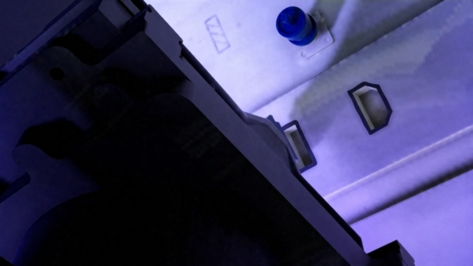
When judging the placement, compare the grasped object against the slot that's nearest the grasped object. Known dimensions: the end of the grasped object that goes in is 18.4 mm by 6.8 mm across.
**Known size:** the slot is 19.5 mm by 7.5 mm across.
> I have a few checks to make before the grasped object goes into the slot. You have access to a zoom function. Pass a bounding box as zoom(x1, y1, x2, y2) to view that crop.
zoom(240, 80, 340, 180)
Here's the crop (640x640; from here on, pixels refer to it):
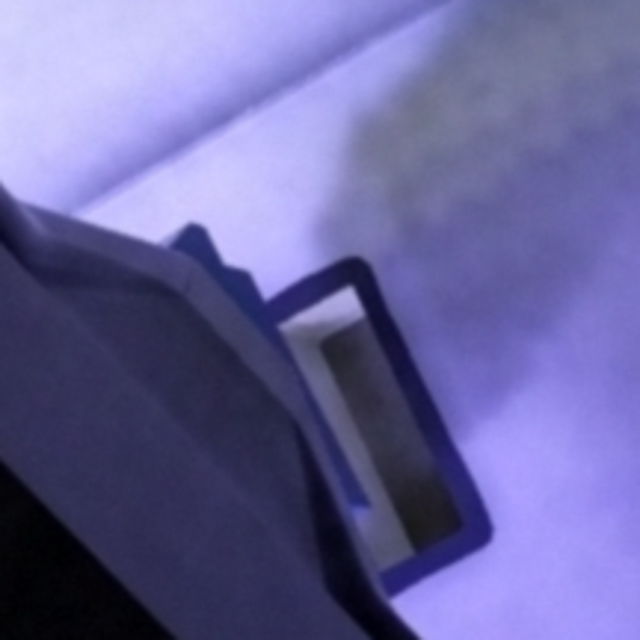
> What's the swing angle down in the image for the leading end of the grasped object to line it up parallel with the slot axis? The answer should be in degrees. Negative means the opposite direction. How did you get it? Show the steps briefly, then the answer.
Leading end at (268, 412)
10 mm back along its center line: (210, 402)
If it were straight, that would be at (208, 402)
The difference has a component of 0.2 px down in the image
At about 15.57 px/mm, that's 0.2 / 15.57 = 0.0 mm
Its back end leans asin(0.0 / 10) = 0° that way
So: 0
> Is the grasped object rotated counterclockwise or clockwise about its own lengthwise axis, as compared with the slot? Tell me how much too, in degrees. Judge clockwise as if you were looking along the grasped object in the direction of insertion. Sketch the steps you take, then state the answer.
Across its leading end, its midline runs from (207, 294) to (331, 533)
Matched to the slot, that would run from (213, 291) to (325, 536)
So it's rolled about 3° counterclockwise
So: Counterclockwise, 3°
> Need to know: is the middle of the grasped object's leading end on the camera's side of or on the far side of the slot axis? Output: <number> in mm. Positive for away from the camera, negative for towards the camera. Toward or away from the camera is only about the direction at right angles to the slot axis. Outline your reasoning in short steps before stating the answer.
Leading end at (268, 412), slot at (362, 427)
Gap along the axis ≈ 13.0 mm
Pushed straight in, it lands at (339, 425)
Its miss has a component of 22.9 px away from the camera
Scale that way ≈ 13.45 px/mm
Offset = 22.9 / 13.45 = 1.7 mm
So: +1.7
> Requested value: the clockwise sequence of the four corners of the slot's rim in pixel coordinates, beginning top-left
(261, 329), (351, 279), (467, 527), (373, 575)
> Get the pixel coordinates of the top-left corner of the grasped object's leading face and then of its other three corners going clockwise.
(167, 319), (248, 269), (373, 508), (289, 557)
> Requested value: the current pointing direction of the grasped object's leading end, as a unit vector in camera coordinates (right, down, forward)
[0.45, 0.08, 0.89]
